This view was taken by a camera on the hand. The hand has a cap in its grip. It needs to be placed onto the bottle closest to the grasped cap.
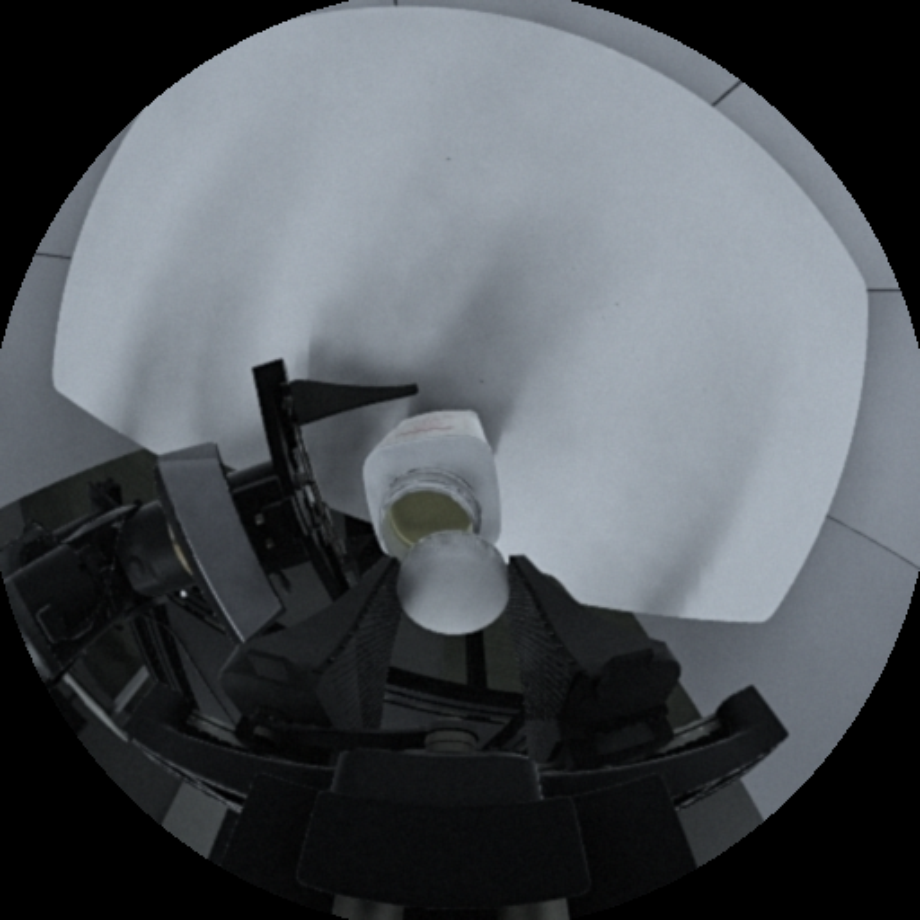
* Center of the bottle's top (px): x=427, y=533
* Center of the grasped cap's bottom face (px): x=453, y=577
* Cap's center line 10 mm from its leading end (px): x=453, y=593
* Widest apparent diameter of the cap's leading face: 107 px
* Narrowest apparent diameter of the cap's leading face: 87 px
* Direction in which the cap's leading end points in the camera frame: [-0.01, -0.23, 0.97]
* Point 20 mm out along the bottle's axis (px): x=421, y=564
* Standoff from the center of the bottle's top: 2.6 mm
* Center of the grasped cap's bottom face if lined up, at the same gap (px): x=426, y=537
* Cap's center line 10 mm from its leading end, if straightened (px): x=453, y=594
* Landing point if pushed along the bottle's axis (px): x=453, y=573

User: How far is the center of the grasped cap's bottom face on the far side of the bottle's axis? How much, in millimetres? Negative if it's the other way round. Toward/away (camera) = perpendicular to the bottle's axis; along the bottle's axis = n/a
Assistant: 16.2

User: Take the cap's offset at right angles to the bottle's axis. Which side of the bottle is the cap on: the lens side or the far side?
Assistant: the far side

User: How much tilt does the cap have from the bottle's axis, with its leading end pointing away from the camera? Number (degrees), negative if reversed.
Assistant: 1
